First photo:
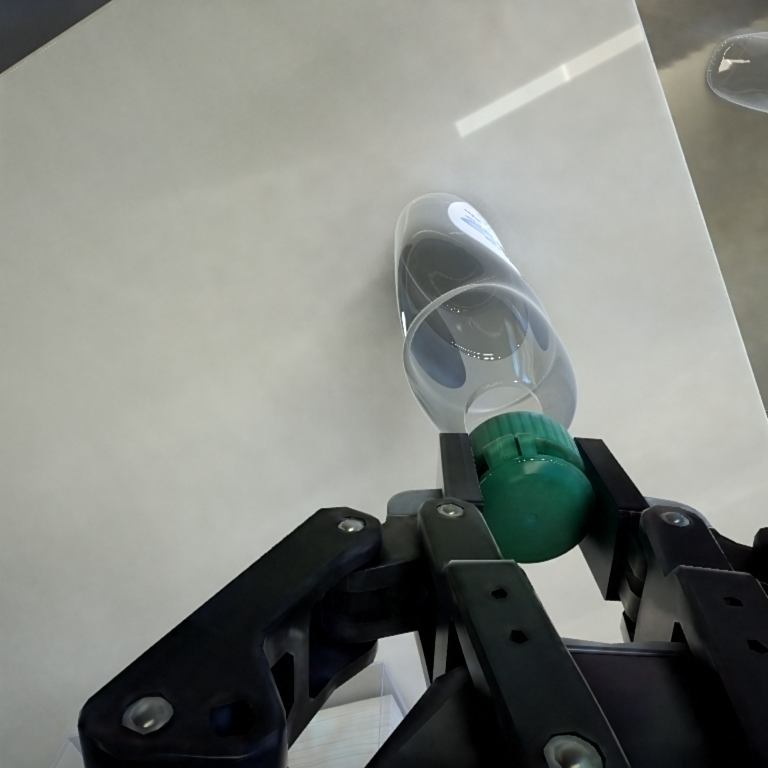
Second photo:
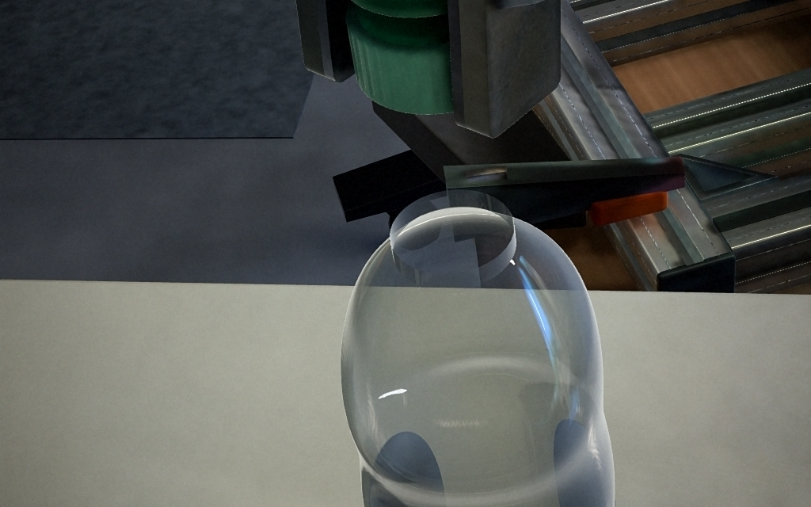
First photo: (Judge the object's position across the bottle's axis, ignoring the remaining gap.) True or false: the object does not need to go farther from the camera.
False
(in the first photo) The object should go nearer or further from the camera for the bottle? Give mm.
Further, 6 mm.
